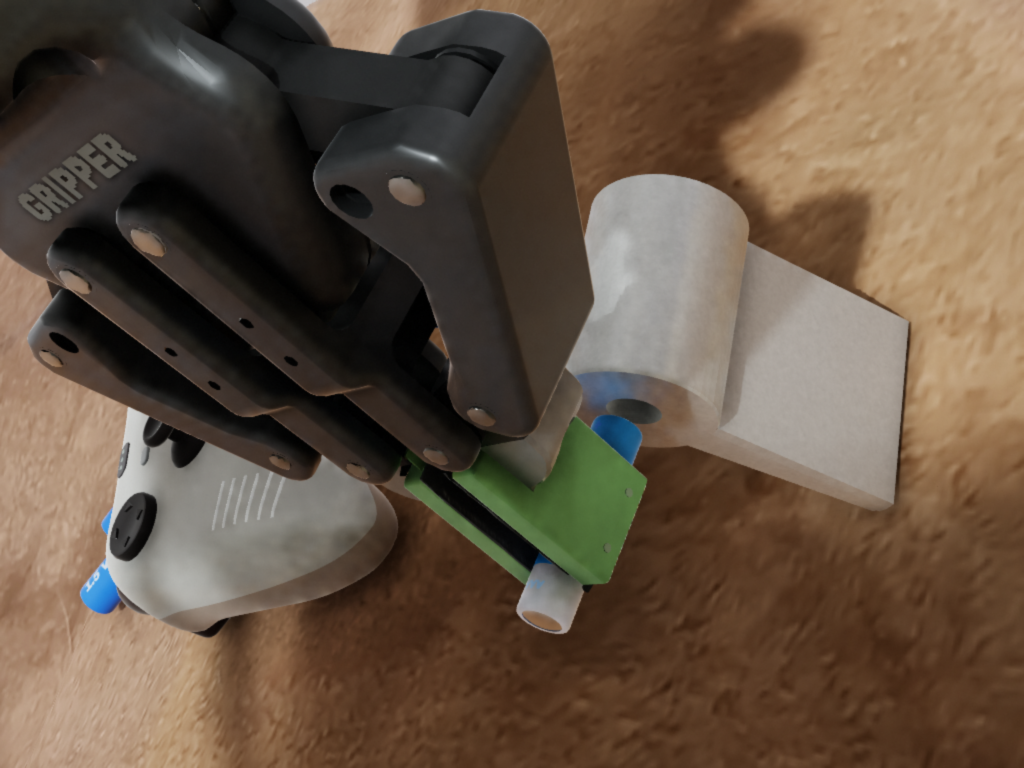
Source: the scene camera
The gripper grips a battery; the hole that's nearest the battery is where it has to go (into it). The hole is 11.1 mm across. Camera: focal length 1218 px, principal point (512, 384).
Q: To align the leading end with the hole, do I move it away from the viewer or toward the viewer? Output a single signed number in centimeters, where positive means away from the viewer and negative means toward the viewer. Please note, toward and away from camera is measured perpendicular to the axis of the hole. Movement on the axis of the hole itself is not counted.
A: -0.38
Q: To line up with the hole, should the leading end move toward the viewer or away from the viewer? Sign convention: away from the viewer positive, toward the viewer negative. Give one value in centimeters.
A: -0.38
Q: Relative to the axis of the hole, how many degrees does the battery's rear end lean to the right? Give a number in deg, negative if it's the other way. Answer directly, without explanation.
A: -9
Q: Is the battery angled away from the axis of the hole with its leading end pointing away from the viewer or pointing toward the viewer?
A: away
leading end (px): (620, 424)
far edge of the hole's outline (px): (631, 422)
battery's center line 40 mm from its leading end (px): (550, 600)
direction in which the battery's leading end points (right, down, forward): [0.37, -0.80, 0.48]
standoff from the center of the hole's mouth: 0.15 cm
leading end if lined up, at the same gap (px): (632, 418)
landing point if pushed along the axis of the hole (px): (621, 417)
